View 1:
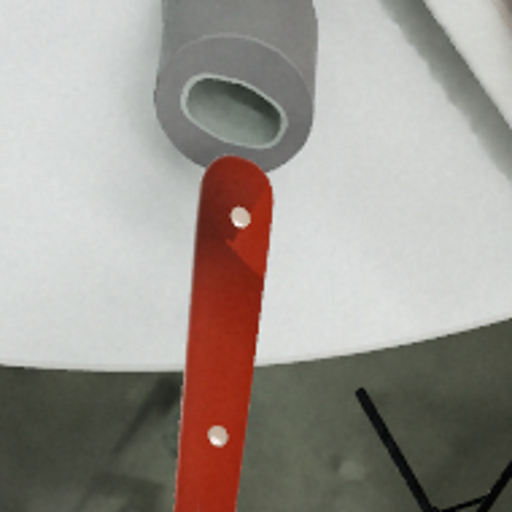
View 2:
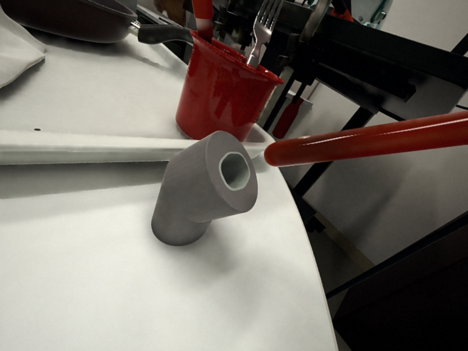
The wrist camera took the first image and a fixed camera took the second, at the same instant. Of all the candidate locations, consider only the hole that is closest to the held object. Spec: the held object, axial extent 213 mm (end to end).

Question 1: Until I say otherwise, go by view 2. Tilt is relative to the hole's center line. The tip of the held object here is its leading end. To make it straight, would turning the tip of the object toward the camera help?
No

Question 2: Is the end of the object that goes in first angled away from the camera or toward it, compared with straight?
toward

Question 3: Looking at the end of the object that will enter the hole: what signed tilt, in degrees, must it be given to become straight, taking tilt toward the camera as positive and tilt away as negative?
-5°

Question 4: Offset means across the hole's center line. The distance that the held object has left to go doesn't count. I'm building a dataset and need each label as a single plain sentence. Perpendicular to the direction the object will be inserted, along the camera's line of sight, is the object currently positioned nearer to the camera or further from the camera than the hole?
It is positioned further from the camera.

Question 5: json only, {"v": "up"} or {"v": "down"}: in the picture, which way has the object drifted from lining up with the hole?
{"v": "up"}

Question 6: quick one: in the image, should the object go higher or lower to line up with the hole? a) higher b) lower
b

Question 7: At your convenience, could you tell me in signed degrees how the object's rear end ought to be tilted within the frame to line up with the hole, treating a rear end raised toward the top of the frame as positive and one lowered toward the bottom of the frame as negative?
+14°

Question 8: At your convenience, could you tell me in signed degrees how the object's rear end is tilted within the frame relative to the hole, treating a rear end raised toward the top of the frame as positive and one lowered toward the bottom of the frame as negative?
-14°
